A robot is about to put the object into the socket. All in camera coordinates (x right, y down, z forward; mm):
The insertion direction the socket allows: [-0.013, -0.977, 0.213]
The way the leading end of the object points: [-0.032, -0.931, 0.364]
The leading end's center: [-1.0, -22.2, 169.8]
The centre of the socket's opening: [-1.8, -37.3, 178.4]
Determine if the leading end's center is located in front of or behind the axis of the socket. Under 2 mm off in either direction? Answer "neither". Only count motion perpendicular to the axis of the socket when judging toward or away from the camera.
in front
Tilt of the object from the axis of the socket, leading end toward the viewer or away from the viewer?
away
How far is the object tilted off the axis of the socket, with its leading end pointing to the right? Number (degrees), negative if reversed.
-1
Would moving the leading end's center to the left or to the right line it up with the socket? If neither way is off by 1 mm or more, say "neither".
neither
